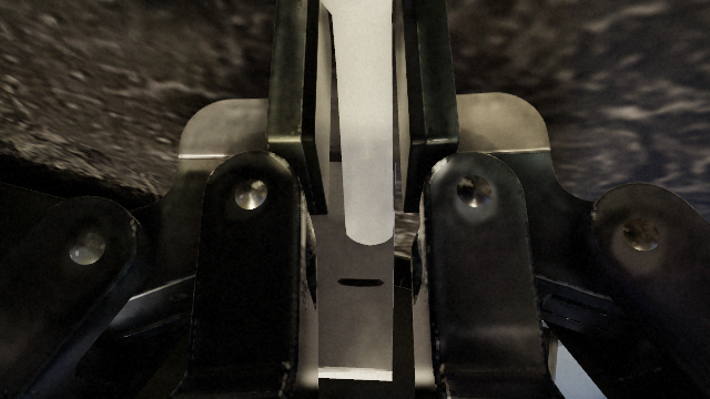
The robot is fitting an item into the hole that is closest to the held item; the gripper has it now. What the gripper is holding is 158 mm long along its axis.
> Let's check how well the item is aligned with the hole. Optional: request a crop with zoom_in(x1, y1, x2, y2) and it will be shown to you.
zoom_in(280, 170, 460, 350)
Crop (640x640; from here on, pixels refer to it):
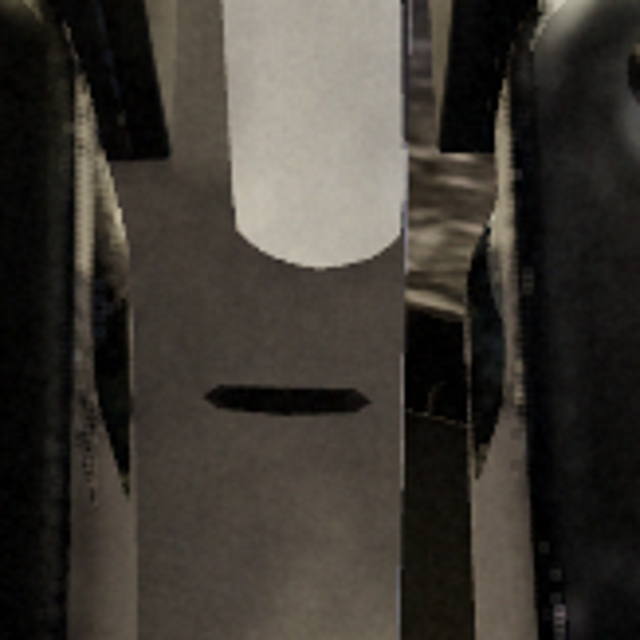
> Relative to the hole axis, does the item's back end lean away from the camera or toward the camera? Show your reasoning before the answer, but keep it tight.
Leading end at (321, 259)
30 mm back along its center line: (304, 55)
If it were straight, that would be at (305, 110)
The difference has a component of 56.4 px away from the camera
At about 14.02 px/mm, that's 56.4 / 14.02 = 4.0 mm
Its back end leans asin(4.0 / 30) = 8° that way, so its leading end points toward the camera
Answer: Away
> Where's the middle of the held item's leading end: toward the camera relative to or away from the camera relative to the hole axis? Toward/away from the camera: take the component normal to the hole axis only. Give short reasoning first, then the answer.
Leading end at (321, 259), hole at (286, 401)
Gap along the axis ≈ 31.4 mm
Pushed straight in, it lands at (333, 366)
Its miss has a component of 27.5 px away from the camera
Scale that way ≈ 10.36 px/mm
Offset = 27.5 / 10.36 = 2.7 mm
Answer: Away
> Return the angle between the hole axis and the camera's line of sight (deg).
15 deg
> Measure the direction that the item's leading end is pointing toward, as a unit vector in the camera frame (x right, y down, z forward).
[0.06, 0.52, 0.85]
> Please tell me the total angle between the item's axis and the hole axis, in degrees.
8 deg
